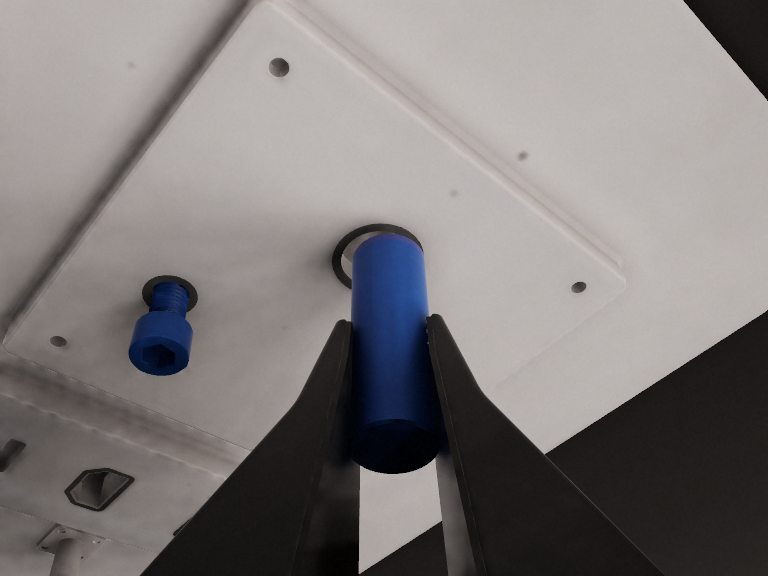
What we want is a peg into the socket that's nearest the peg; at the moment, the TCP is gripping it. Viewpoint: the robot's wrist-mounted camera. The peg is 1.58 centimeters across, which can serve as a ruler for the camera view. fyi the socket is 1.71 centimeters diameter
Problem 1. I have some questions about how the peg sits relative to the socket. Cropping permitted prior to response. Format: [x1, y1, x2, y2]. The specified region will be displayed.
[210, 130, 560, 480]
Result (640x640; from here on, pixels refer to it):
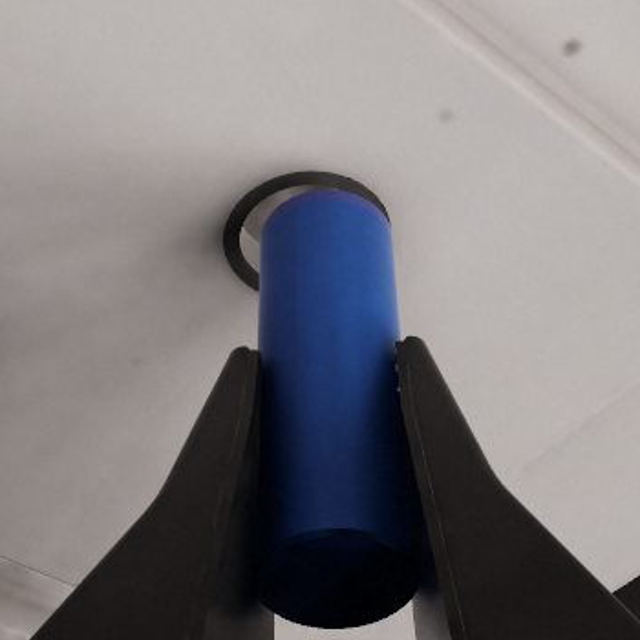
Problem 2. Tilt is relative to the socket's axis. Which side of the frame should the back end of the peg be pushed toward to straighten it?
Right
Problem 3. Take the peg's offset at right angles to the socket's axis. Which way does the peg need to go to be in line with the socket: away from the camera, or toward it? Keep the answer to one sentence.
It needs to go away from the camera.
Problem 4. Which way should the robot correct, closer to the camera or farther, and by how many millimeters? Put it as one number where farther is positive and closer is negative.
+4.9 mm
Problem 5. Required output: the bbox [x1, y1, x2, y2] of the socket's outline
[239, 185, 374, 289]
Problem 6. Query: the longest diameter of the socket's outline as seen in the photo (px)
135 px
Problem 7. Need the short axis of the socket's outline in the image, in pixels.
104 px
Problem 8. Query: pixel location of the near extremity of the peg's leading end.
(319, 187)
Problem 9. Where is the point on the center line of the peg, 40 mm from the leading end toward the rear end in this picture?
(334, 505)
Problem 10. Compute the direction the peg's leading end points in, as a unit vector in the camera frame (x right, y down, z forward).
[-0.01, -0.68, 0.73]
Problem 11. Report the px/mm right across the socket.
7.9
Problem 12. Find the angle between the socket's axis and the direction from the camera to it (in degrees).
40 degrees
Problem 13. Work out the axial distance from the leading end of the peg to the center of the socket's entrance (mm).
6.2 mm
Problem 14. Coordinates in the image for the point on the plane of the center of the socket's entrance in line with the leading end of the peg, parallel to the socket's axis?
(321, 206)
